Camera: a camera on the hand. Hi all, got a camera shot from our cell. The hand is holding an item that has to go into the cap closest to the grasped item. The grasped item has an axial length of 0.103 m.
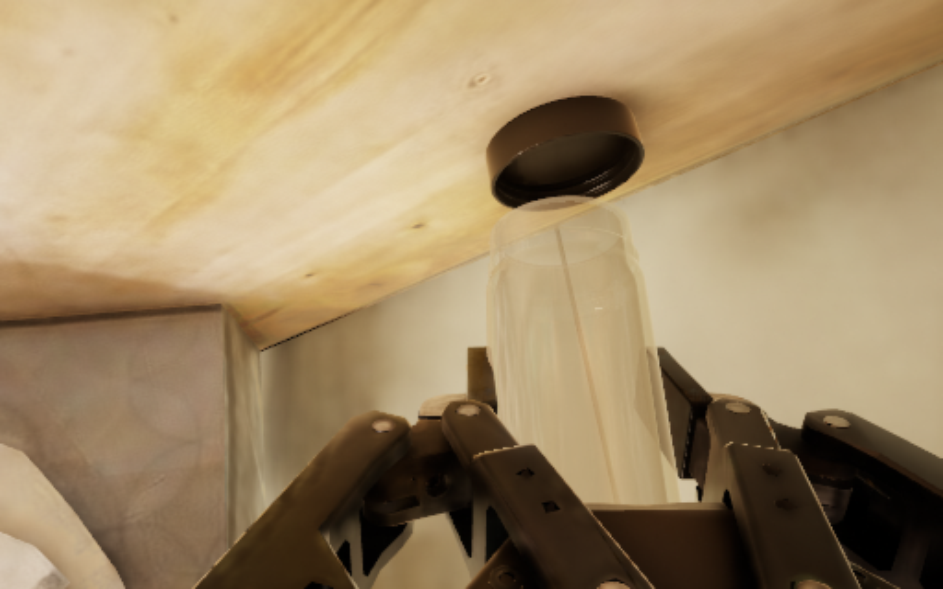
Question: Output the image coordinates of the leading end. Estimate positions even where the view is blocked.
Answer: [559, 236]

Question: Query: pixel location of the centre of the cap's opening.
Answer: [566, 176]

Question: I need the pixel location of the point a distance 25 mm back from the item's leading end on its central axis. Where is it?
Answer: [565, 307]

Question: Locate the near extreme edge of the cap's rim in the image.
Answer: [559, 138]

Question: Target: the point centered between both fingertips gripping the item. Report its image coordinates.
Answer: [561, 373]

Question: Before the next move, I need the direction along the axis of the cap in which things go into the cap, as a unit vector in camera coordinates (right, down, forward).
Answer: [-0.16, -0.95, 0.29]

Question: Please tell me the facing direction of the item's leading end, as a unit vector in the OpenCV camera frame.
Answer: [-0.01, -0.90, 0.43]

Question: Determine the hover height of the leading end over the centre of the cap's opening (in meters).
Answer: 0.0198

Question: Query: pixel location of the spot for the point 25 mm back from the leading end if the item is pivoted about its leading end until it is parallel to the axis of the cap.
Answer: [575, 310]

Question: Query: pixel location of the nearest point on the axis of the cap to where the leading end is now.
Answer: [579, 231]

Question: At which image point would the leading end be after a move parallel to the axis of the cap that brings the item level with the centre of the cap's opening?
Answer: [546, 181]

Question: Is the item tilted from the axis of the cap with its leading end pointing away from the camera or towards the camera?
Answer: Away

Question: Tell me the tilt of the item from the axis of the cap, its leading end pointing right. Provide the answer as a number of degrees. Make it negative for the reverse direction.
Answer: +6

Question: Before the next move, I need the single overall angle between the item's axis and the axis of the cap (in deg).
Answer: 12
